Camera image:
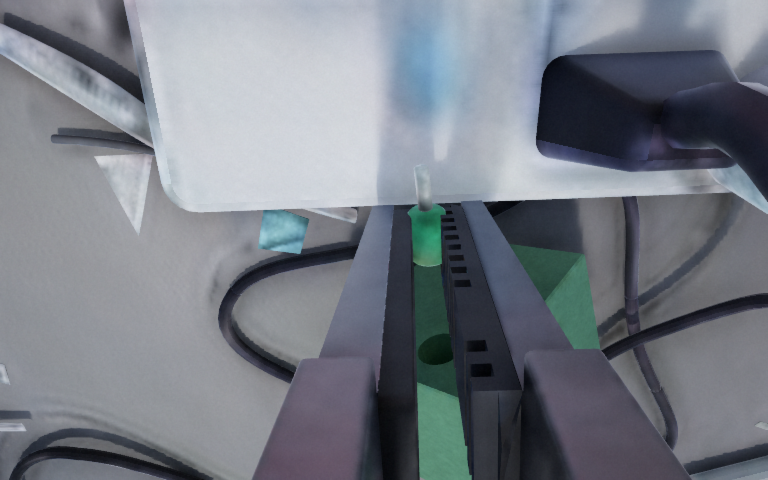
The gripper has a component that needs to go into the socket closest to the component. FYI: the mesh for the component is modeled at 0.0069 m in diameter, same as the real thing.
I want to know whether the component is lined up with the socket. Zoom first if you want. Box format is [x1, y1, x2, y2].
[340, 120, 650, 430]
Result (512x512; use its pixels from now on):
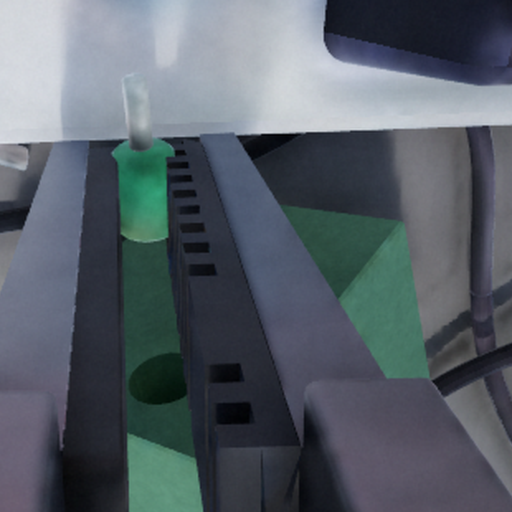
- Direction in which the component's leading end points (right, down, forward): [0.13, 0.88, 0.45]
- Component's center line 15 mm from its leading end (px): [135, 92]
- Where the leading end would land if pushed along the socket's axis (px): [194, 370]
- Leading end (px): [149, 228]
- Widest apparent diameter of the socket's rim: 76 px
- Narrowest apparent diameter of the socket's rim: 48 px
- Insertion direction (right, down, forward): [0.30, 0.84, 0.45]
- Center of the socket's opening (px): [165, 377]
